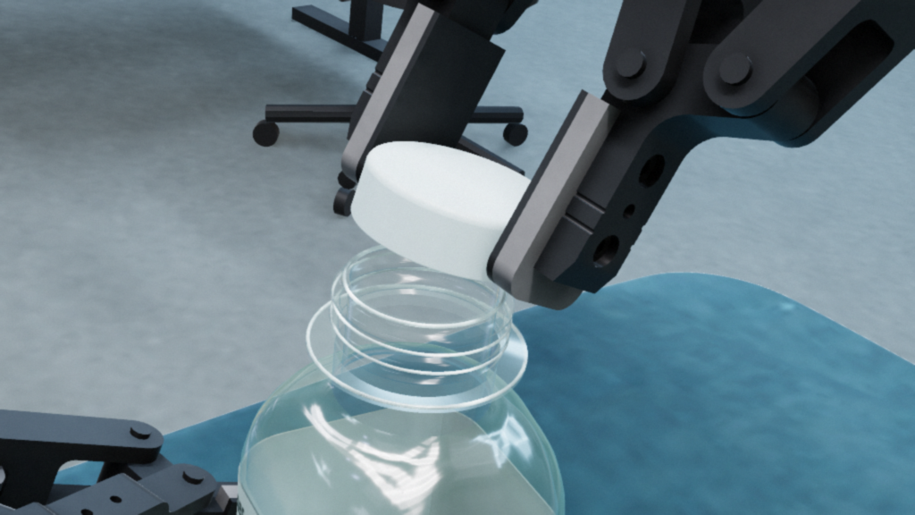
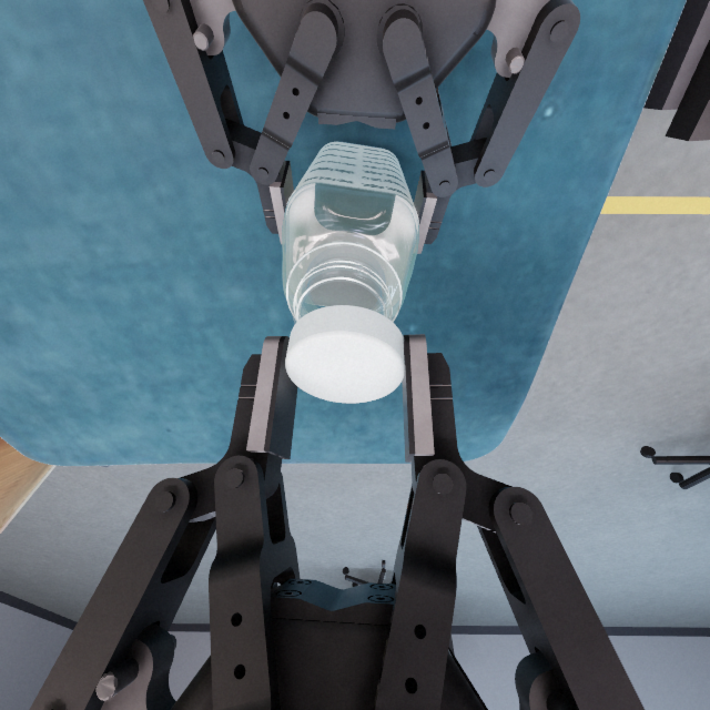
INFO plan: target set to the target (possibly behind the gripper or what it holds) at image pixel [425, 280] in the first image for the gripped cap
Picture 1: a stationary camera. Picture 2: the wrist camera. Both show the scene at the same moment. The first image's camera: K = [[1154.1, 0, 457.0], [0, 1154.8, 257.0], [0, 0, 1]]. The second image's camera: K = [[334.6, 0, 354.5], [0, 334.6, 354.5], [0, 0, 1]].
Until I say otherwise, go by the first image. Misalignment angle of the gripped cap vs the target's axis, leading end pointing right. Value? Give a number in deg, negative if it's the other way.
-10
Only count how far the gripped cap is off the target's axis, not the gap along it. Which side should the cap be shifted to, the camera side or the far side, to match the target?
The camera side, 5.4 mm.
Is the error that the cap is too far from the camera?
Yes
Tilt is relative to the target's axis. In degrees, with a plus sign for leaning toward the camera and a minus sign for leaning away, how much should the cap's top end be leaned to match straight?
+6°
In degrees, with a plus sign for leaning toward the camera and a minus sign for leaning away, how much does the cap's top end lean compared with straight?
-6°
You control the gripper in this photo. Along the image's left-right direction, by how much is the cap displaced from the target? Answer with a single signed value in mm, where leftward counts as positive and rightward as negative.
-3.3 mm
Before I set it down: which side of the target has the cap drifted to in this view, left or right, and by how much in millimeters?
Right, 3.3 millimeters
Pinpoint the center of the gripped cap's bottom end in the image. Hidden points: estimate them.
(447, 234)
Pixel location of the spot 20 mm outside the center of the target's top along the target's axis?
(436, 187)
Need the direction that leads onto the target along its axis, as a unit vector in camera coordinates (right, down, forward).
[-0.12, 0.87, 0.47]
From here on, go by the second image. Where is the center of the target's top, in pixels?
(341, 319)
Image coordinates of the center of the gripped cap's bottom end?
(347, 346)
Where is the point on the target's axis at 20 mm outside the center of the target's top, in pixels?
(338, 356)
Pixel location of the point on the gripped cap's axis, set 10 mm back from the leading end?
(345, 370)
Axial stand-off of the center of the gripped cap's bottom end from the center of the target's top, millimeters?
7.8 mm
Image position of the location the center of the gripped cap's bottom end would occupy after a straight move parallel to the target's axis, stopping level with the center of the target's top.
(348, 333)
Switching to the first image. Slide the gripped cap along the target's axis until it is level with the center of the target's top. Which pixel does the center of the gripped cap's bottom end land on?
(443, 269)
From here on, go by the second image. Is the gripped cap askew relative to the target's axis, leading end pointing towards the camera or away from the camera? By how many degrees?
Towards, 12°
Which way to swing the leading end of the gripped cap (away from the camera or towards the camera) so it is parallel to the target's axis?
Away
